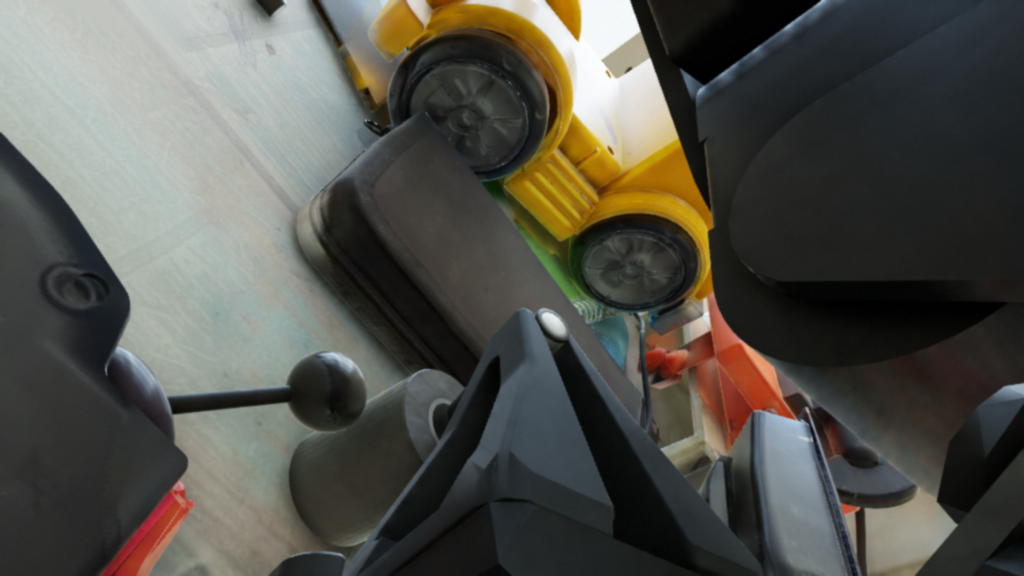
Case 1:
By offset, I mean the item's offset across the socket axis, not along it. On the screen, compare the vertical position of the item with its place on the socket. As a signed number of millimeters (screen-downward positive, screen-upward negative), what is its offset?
-0.6 mm
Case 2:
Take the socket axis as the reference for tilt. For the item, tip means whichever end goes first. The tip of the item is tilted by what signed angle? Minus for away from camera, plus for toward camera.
-9°
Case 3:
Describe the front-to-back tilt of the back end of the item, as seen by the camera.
Leaning toward the camera
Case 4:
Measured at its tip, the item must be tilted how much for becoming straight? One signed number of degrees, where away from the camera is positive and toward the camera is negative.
-9°
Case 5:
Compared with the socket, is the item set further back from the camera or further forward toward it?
Further back
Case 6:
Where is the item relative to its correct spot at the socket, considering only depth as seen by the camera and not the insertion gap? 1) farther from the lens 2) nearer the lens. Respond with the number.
1
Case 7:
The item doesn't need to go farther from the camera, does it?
No, it doesn't.
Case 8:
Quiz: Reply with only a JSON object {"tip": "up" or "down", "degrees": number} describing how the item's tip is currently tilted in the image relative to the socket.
{"tip": "down", "degrees": 14}
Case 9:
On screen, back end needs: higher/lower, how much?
Lower, 14°
